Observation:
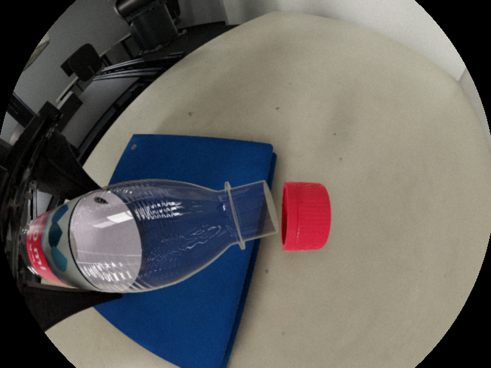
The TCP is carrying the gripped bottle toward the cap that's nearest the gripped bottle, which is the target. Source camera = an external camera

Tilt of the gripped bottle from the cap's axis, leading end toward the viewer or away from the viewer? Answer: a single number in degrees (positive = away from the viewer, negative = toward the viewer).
6
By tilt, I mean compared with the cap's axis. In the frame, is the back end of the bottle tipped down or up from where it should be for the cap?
down
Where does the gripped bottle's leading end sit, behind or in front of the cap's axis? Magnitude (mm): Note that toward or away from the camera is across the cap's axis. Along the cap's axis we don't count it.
Unclear from this view: probably between 13 mm in front and 6 mm behind. A closer look or another angle would help.
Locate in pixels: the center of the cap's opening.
(284, 216)
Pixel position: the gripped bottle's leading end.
(270, 206)
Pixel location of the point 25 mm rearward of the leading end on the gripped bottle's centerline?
(218, 219)
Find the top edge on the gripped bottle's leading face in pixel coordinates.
(263, 180)
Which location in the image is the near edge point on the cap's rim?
(287, 217)
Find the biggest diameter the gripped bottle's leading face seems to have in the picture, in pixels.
54
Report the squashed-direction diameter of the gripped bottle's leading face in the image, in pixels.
7
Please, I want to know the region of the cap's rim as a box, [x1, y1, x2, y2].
[281, 187, 287, 245]
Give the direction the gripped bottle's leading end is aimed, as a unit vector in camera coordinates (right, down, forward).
[0.97, -0.25, 0.02]
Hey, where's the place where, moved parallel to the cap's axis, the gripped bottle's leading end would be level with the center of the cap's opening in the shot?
(284, 206)
